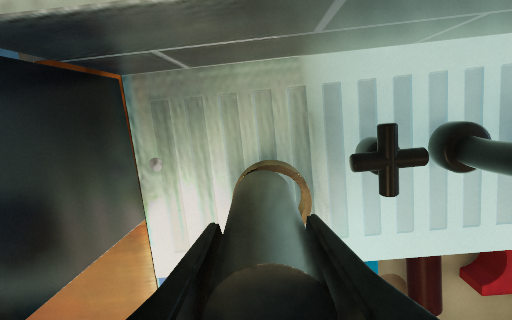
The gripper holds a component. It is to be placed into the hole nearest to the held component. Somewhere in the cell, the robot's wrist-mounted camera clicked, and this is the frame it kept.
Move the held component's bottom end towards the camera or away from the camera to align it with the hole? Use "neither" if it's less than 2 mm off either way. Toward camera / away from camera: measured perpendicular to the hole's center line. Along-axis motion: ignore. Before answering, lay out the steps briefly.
Leading end at (262, 198), hole at (271, 204)
Gap along the axis ≈ 1.9 mm
Pushed straight in, it lands at (262, 197)
Its miss has a component of 7.1 px towards the camera
Scale that way ≈ 1.91 px/mm
Offset = 7.1 / 1.91 = 3.7 mm
So: away
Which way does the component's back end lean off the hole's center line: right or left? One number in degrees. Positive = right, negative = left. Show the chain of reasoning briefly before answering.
Leading end at (262, 198)
50 mm back along its center line: (265, 244)
If it were straight, that would be at (263, 242)
The difference has a component of 1.8 px right
At about 2.98 px/mm, that's 1.8 / 2.98 = 0.6 mm
Its back end leans asin(0.6 / 50) = 1° that way, so its leading end points left
So: 1
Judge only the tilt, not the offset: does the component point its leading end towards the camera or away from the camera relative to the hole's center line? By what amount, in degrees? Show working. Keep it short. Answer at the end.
If it were straight, the component would be seen about 17° from end-on
It's seen about 18° from end-on
Its back end leans 18 - 17 = 1° away from the camera, so its leading end points towards the camera
So: towards, 1 degree
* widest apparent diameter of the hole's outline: 65 px
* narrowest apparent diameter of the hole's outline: 62 px
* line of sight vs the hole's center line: 18 degrees
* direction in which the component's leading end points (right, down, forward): [0.01, -0.18, 0.98]
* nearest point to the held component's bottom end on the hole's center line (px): (272, 205)
